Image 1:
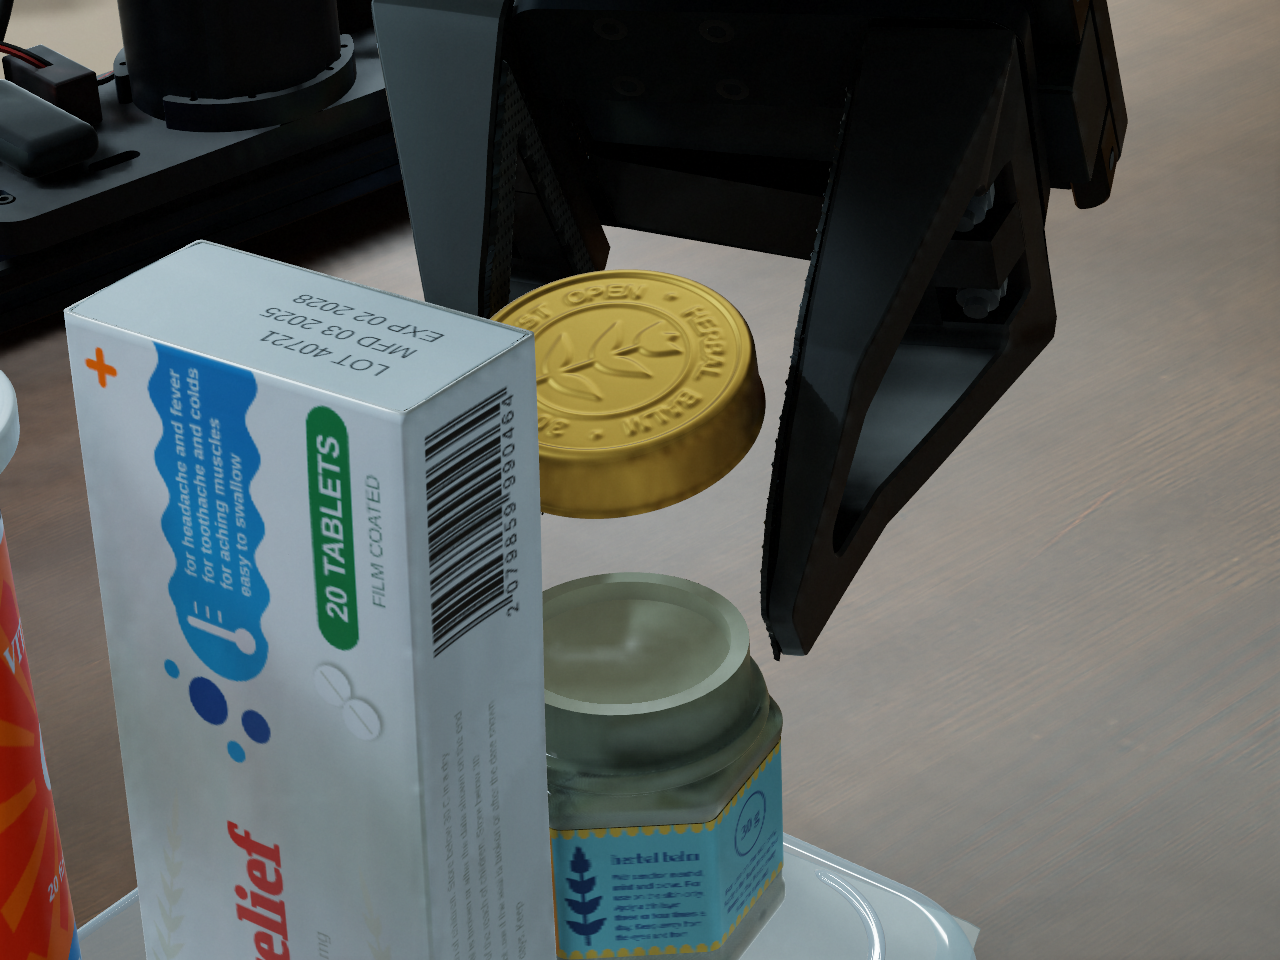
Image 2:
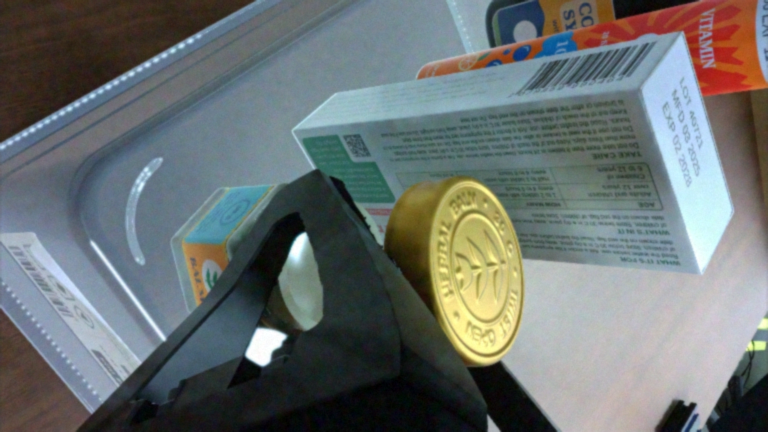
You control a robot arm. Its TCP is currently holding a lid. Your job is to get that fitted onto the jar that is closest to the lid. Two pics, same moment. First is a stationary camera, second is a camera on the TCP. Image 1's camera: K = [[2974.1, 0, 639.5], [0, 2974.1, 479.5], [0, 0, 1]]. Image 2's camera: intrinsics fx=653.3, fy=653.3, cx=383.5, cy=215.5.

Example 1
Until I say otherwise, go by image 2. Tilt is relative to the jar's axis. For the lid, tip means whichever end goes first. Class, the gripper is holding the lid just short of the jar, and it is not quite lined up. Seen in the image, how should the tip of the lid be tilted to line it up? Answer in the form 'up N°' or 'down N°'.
up 10°
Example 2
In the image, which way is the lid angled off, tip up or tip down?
Tip down
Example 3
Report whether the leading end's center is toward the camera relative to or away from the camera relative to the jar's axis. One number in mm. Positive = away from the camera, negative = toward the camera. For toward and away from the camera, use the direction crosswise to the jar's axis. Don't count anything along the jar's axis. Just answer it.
-0.8
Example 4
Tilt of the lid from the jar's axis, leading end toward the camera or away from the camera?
Toward
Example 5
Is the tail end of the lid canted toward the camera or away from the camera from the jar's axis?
Away
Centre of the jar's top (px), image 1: (622, 640)
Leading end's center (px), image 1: (615, 418)
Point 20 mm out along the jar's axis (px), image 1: (615, 518)
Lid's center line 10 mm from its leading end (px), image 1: (605, 360)
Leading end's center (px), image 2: (440, 273)
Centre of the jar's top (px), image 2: (335, 265)
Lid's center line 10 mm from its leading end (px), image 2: (480, 268)
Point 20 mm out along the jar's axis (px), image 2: (391, 269)
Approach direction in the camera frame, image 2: [-0.70, 0.00, 0.71]
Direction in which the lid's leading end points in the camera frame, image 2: [-0.78, 0.16, 0.60]
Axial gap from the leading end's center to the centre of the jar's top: 35.6 mm
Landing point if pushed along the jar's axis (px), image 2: (333, 265)
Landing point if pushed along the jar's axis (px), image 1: (627, 639)
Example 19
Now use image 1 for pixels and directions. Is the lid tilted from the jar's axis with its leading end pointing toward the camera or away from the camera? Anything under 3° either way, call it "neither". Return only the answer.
Away
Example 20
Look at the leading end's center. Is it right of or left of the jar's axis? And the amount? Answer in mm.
Right, 0.8 mm
